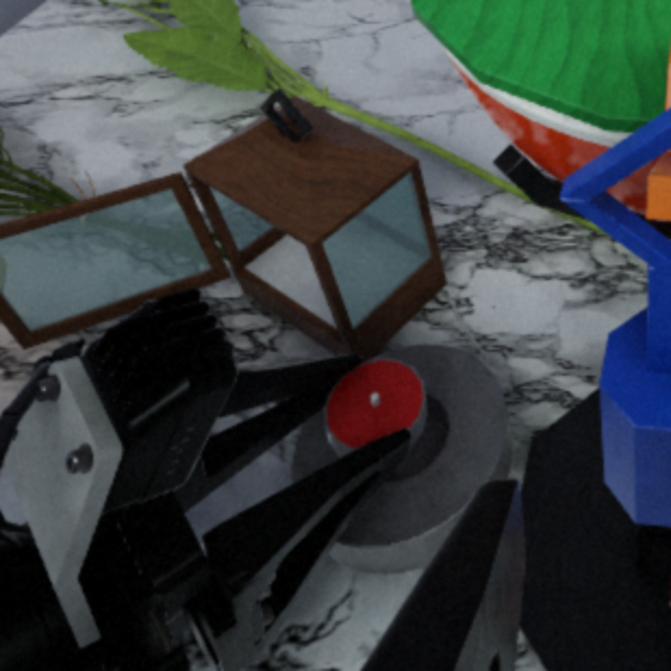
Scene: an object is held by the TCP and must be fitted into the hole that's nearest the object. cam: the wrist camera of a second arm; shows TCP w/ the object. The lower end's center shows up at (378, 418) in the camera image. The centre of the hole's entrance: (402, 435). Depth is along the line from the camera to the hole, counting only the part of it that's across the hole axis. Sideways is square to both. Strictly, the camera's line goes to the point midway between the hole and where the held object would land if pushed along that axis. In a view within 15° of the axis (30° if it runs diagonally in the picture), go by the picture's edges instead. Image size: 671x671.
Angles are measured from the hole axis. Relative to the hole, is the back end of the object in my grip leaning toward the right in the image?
Yes
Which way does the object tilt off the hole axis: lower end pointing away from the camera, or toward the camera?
Away
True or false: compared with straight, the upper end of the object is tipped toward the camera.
True
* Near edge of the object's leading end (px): (393, 461)
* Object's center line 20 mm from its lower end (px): (374, 395)
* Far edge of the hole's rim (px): (389, 398)
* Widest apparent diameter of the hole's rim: 105 px
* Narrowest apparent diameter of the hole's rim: 79 px
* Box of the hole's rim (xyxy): [354, 392, 449, 481]
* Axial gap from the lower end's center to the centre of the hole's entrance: 22.0 mm
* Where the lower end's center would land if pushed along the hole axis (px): (388, 445)
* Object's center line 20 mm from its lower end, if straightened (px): (368, 392)
